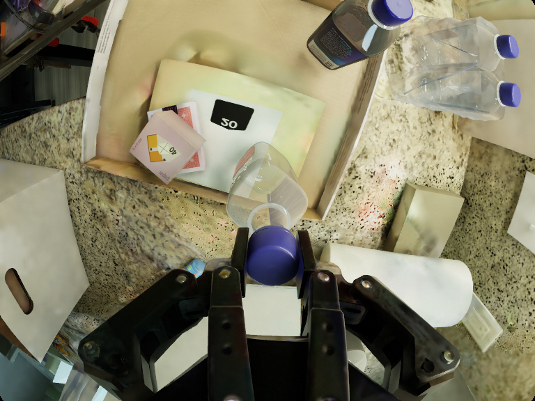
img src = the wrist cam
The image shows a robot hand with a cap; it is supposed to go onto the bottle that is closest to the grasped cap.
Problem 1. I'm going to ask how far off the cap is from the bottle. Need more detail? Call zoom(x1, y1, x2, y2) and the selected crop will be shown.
zoom(220, 190, 320, 290)
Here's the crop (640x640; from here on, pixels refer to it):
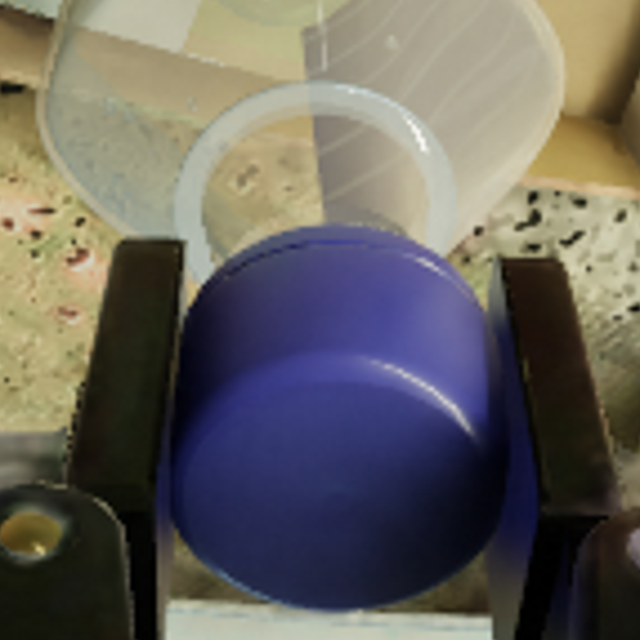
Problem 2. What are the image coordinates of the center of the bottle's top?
(325, 298)
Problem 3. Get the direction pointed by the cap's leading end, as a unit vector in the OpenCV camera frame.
[0.01, -0.41, 0.91]
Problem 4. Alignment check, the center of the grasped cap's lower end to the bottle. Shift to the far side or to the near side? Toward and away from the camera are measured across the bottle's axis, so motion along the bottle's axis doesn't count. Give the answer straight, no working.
far side
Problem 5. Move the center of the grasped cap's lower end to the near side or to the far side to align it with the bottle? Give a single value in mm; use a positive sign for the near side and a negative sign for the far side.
-5.3
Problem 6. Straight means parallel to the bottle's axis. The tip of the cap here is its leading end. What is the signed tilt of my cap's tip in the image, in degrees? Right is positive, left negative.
3.6°
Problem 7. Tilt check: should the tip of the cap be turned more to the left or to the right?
left
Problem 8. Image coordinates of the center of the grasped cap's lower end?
(335, 351)
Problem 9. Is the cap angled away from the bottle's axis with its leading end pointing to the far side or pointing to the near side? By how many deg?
far side, 0.5°
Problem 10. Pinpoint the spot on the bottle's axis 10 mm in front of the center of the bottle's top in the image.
(331, 352)
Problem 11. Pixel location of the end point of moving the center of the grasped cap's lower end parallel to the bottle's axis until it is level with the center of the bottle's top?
(324, 255)
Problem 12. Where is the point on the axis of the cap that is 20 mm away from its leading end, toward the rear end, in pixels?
(337, 488)
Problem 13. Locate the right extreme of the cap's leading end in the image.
(491, 337)
